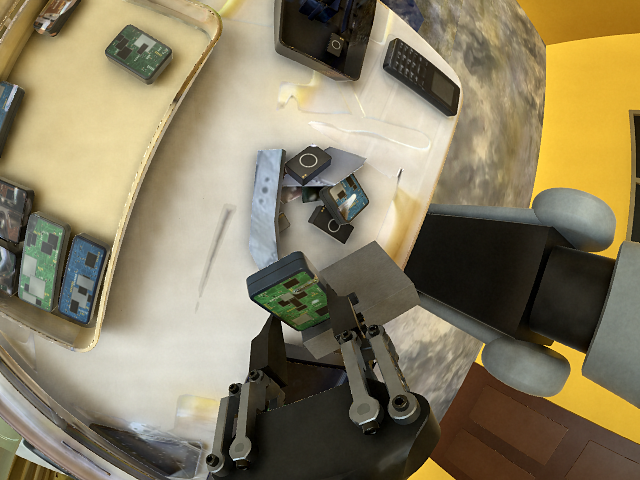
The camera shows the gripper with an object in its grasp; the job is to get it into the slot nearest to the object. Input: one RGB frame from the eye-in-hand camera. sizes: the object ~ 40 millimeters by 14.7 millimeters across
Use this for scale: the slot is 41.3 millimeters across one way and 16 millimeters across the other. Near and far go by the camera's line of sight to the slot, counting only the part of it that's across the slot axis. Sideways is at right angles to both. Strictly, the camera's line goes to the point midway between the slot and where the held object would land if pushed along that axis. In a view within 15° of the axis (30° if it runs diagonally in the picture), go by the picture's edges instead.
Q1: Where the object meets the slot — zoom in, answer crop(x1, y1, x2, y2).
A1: crop(230, 210, 420, 400)
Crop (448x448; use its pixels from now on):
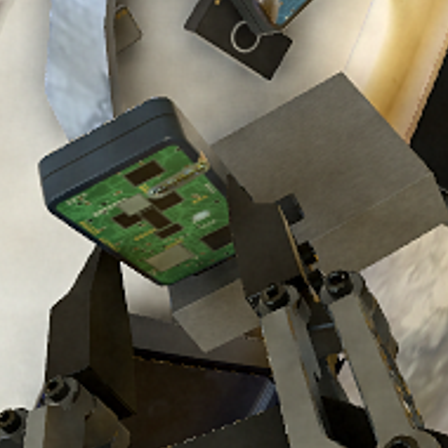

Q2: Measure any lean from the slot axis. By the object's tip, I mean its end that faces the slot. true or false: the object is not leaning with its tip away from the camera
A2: false

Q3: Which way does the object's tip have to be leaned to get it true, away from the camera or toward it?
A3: Toward

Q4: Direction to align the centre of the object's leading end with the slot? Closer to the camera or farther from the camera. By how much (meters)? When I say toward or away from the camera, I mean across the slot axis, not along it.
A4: 0.0004 m farther

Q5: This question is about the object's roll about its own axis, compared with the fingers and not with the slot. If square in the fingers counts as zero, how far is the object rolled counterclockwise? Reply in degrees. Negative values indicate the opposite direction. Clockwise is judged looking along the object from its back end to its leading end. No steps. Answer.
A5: 1

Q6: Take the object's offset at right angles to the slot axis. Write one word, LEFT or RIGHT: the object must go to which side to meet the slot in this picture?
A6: RIGHT
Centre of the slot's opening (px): [244, 234]
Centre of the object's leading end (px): [209, 246]
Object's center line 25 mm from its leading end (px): [178, 219]
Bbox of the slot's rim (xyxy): [187, 191, 306, 277]
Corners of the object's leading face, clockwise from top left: [155, 251], [251, 203], [267, 240], [167, 289]
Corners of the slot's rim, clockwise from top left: [187, 249], [293, 191], [306, 217], [193, 277]
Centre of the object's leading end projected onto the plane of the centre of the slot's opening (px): [215, 254]
